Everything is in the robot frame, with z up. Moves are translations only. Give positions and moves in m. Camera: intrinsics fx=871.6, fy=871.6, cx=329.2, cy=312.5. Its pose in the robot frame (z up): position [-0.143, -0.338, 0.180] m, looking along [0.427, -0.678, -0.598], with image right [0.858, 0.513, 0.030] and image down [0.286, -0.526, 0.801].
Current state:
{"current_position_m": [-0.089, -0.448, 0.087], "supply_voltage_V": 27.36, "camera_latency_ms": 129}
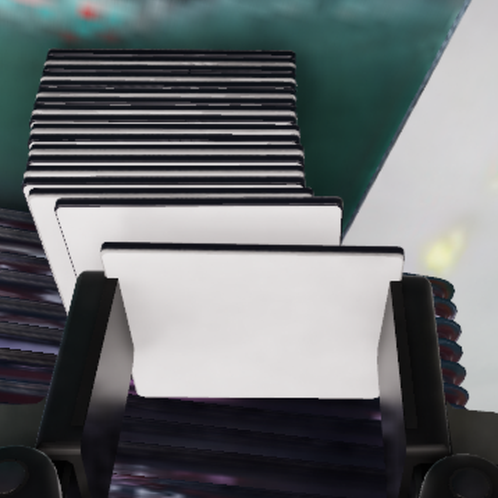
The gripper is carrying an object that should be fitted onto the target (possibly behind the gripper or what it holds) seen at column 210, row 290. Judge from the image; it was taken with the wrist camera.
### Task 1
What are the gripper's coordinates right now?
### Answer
[-0.089, -0.448, 0.087]

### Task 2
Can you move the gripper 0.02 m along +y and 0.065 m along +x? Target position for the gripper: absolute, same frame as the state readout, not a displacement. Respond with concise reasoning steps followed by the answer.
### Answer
Now at [-0.089, -0.448, 0.087]
Move by [0.065, 0.020, 0.000]
x: -0.089 + 0.065 = -0.024
y: -0.448 + 0.020 = -0.428
z: 0.087 + 0.000 = 0.087
Answer: [-0.024, -0.428, 0.087]
